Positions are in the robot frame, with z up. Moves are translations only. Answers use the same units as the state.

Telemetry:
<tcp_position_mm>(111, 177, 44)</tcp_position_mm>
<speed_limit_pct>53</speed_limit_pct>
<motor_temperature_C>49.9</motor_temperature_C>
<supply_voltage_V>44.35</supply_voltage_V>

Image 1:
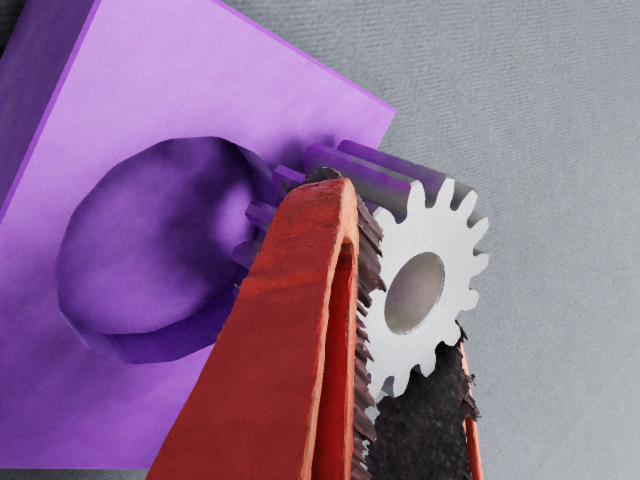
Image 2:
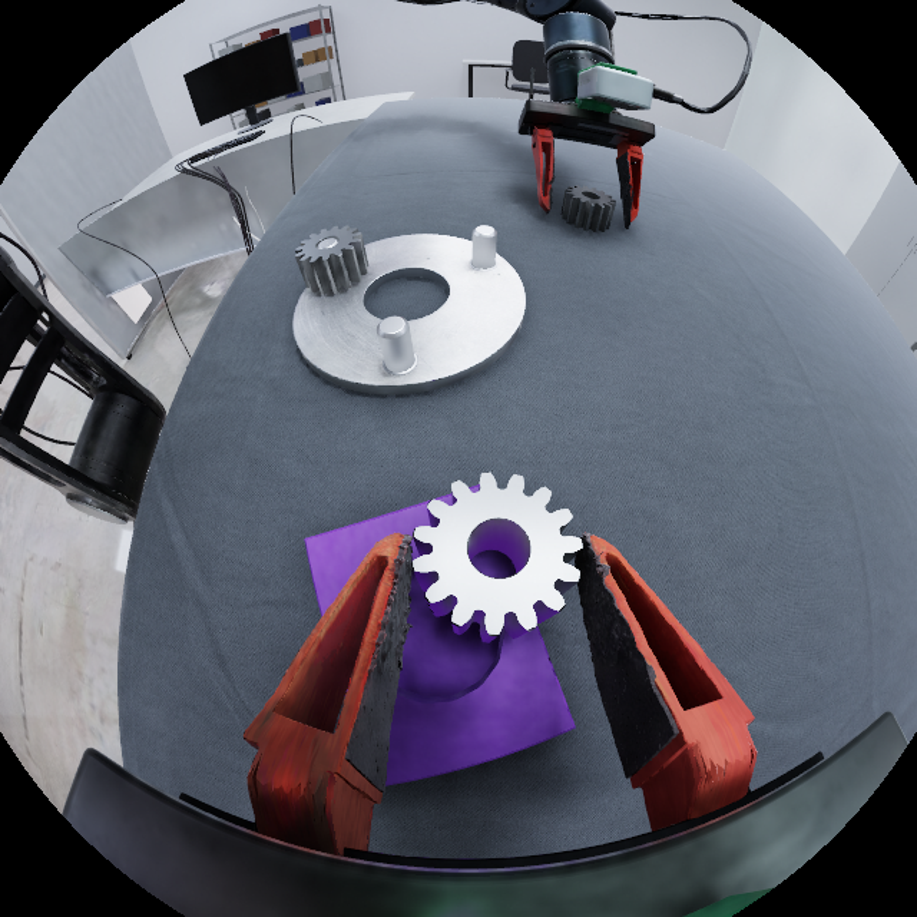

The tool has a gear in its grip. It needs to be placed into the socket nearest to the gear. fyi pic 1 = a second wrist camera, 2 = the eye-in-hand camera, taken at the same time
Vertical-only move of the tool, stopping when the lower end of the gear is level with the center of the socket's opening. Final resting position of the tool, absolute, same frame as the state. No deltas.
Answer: (111, 177, 38)
